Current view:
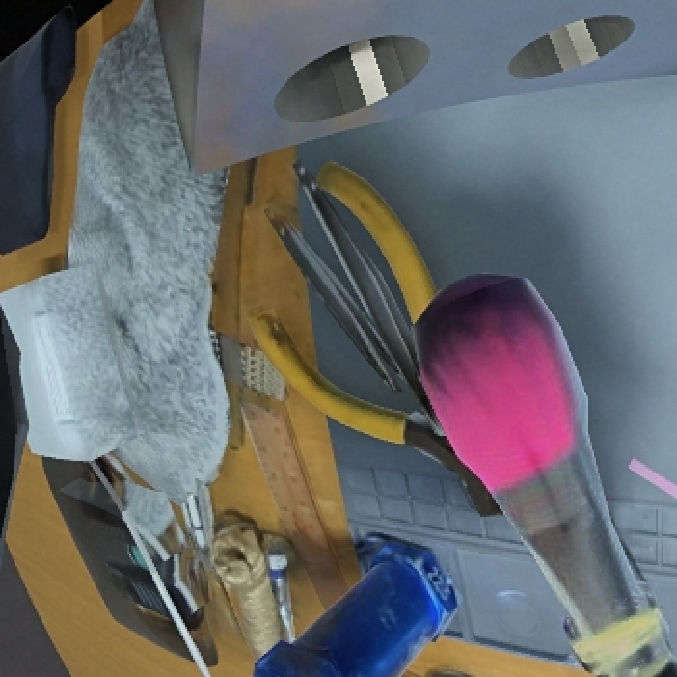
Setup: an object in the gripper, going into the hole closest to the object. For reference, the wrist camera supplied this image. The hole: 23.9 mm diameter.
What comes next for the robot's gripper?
Swing the object's rear end 7.8° away from the camera, pivoting on its leading end. Shift the object 5 mm left and 10 mm toward the camera. Then push it straight in.
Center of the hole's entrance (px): (353, 80)
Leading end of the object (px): (461, 283)
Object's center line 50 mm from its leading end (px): (589, 573)
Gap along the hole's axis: 34 mm
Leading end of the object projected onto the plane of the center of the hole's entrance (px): (390, 92)
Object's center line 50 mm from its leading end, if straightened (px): (581, 561)
